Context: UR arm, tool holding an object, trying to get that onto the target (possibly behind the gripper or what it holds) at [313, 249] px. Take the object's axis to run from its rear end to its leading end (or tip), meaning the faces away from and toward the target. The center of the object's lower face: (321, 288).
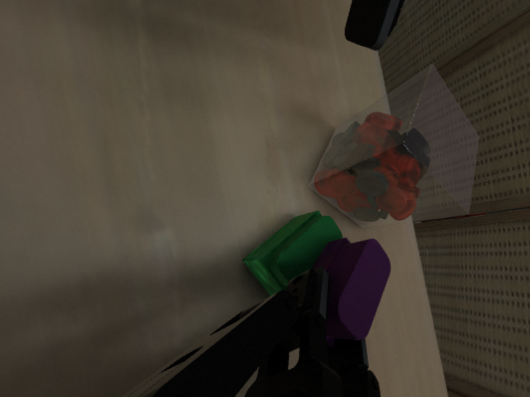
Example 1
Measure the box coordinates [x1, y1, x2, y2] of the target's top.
[277, 215, 342, 286]
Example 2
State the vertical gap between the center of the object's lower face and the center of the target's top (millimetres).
8.1
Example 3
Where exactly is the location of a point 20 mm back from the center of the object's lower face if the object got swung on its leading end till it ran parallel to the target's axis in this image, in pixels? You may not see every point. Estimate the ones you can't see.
(339, 291)
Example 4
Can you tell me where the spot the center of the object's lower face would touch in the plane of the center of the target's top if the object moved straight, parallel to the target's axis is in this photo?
(314, 286)
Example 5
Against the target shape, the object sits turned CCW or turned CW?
CCW
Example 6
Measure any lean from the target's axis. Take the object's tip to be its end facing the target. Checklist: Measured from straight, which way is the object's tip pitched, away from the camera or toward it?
The tip is pitched 9° toward the camera.
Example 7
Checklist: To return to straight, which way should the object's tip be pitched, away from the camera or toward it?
The tip should be pitched 9° away from the camera.
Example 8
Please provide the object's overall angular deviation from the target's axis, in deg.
12
